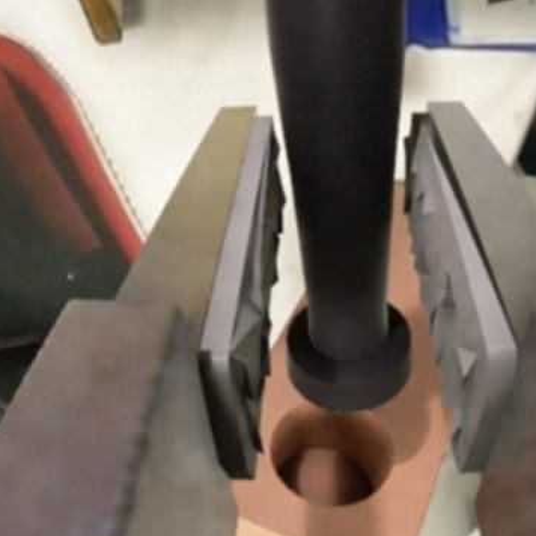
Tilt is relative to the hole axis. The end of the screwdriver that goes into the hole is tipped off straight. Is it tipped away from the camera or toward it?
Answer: toward
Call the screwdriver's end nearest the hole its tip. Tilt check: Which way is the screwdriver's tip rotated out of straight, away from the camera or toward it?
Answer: The tip is rotated 2° toward the camera.
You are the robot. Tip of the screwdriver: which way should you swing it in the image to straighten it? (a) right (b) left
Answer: b
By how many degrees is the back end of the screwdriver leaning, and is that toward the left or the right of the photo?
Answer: 9°, toward the left.
